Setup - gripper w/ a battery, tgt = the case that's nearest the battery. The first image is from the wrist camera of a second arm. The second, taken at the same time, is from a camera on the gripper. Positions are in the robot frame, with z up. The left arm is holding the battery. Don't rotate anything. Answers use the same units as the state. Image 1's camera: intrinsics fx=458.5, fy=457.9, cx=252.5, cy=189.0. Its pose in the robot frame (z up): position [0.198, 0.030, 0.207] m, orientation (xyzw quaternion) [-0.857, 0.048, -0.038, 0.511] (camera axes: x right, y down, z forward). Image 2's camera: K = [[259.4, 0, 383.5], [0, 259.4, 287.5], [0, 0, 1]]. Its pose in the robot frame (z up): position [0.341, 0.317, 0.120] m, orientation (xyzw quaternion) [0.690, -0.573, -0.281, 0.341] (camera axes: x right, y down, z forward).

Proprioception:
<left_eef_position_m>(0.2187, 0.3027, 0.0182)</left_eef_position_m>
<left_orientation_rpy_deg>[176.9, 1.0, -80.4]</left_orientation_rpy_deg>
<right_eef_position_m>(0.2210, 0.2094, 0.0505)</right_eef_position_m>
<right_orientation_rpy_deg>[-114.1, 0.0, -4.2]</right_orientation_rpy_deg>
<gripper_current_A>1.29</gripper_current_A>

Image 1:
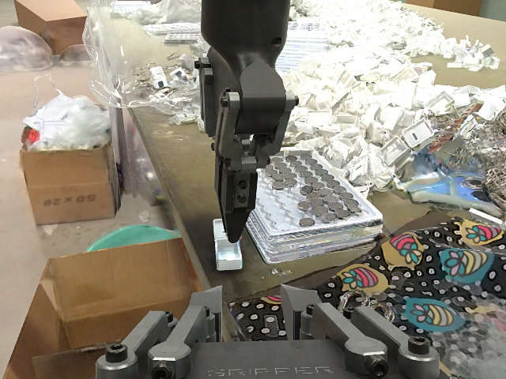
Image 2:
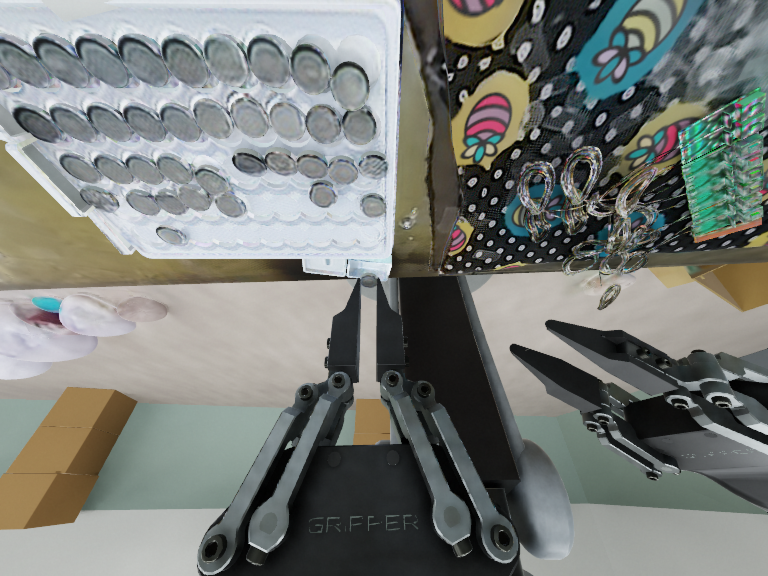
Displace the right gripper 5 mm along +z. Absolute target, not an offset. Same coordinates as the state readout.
(0.2210, 0.2094, 0.0555)
